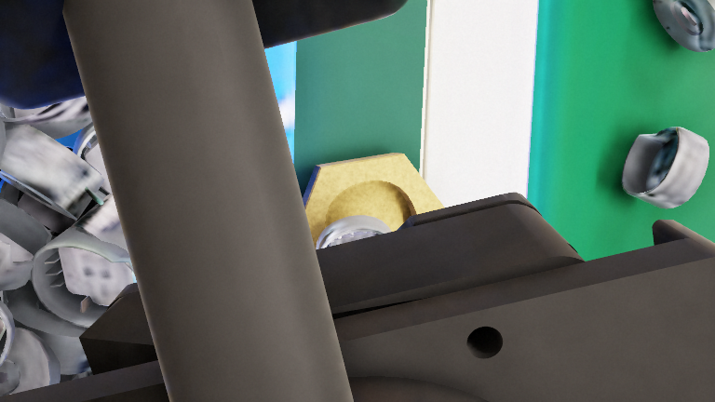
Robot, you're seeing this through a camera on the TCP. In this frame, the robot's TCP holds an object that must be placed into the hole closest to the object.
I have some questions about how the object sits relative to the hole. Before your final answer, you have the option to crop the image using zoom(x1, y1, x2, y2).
zoom(170, 112, 460, 402)
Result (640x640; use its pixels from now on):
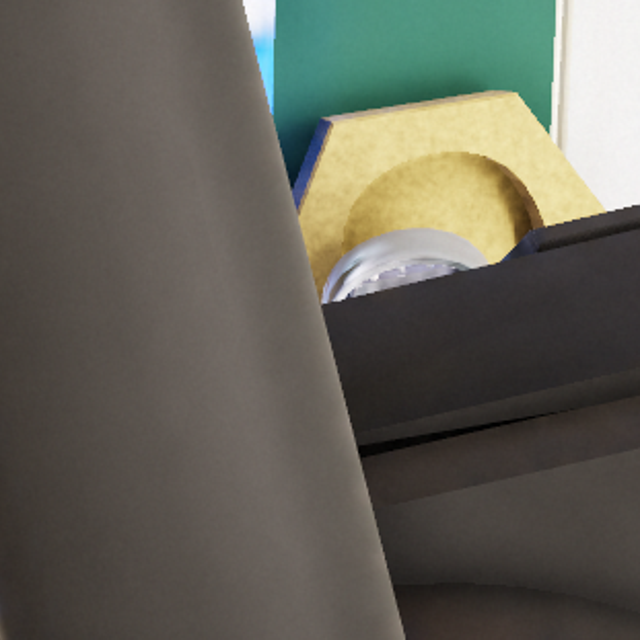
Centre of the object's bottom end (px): [415, 326]
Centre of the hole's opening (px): [449, 267]
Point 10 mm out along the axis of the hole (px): [465, 279]
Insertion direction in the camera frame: [-0.19, -0.10, 0.98]
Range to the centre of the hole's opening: 18.6 cm
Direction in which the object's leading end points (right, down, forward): [-0.06, -0.26, 0.96]
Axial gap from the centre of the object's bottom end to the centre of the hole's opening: 8.0 mm
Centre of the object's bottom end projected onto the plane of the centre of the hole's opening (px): [404, 315]
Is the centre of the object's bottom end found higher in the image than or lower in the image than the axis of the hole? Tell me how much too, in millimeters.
Lower, 6.6 mm
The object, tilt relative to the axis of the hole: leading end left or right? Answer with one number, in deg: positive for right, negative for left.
+7
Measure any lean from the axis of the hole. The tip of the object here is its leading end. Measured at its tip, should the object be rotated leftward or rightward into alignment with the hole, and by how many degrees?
Leftward, 7°
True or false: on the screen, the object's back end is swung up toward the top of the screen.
False
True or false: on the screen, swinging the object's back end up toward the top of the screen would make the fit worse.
False
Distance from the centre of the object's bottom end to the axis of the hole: 9.2 mm
